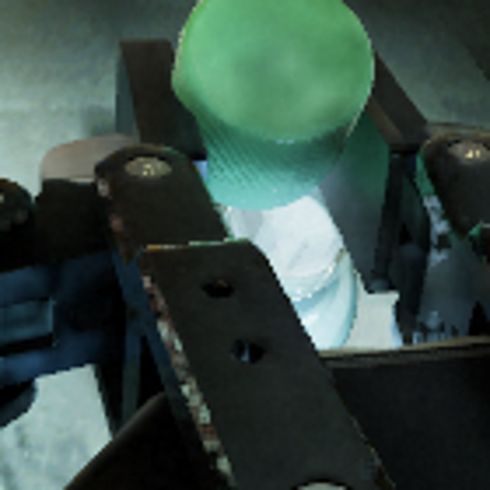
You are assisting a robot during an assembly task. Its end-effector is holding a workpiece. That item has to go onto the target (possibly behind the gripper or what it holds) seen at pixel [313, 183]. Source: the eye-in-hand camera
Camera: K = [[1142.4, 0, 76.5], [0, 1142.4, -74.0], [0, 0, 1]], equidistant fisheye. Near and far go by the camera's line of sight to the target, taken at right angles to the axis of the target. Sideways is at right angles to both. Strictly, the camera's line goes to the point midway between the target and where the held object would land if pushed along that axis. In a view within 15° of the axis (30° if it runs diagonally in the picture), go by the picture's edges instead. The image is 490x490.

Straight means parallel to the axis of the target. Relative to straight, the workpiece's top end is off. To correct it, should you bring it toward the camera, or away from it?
toward

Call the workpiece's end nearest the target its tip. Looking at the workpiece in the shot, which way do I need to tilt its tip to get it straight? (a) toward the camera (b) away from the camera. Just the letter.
b

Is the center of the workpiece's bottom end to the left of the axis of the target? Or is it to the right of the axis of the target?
Left

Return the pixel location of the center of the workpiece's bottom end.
x=251, y=130

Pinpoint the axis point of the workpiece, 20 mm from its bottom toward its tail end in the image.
x=276, y=62

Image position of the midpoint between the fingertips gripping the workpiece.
x=238, y=100

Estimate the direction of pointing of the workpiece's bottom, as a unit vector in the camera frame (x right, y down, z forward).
[-0.03, 0.58, 0.81]

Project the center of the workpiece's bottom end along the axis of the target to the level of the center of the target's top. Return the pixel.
x=230, y=183

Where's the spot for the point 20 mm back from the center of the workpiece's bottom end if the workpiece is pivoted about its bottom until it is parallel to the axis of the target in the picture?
x=275, y=68
